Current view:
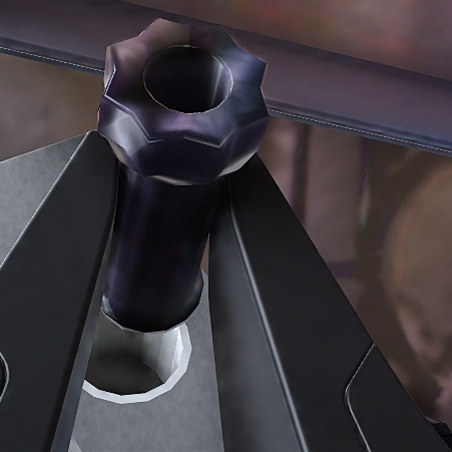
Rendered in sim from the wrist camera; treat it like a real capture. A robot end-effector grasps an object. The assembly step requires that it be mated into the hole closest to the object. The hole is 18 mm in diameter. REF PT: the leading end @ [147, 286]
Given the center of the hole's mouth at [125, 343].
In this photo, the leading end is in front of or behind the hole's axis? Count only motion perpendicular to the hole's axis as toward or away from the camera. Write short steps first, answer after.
Leading end at [147, 286], hole at [125, 343]
Gap along the axis ≈ 18.4 mm
Pushed straight in, it lands at [134, 358]
Its miss has a component of 13.5 px toward the viewer
Scale that way ≈ 5.53 px/mm
Offset = 13.5 / 5.53 = 2.4 mm
=> In front
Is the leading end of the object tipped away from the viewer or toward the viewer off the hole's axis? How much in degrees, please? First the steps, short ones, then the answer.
Leading end at [147, 286]
30 mm back along its center line: [171, 162]
If it were straight, that would be at [171, 139]
The difference has a component of 21.8 px toward the viewer
At about 5.78 px/mm, that's 21.8 / 5.78 = 3.8 mm
Its back end leans asin(3.8 / 30) = 7° that way, so its leading end points away from the viewer
=> Away, 7 degrees
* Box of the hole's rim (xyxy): [66, 295, 183, 395]
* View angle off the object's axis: 30 degrees
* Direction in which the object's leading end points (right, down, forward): [-0.15, 0.66, 0.74]
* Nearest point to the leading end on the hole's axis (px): [136, 270]
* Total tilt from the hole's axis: 7 degrees
